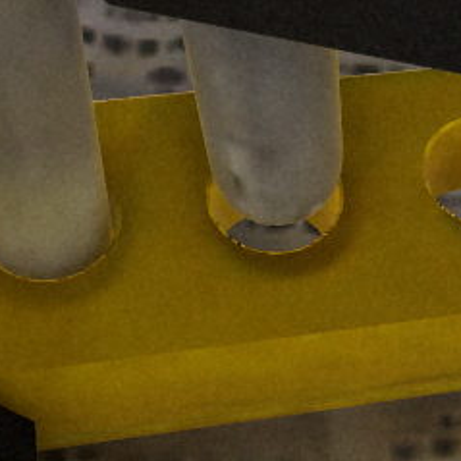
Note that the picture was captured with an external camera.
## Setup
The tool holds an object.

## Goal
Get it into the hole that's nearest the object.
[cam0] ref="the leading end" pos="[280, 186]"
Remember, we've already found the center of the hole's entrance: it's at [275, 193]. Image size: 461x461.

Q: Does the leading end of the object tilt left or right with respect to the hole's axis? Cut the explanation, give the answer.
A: Right

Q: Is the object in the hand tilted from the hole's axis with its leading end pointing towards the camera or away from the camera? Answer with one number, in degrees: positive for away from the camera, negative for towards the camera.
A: -2
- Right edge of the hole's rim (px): [340, 196]
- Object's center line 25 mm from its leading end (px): [263, 58]
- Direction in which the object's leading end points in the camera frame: [-0.02, 0.57, 0.82]
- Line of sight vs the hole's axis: 32°
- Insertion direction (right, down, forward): [-0.11, 0.54, 0.84]
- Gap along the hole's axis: 1.4 mm
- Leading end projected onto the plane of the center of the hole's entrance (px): [280, 192]
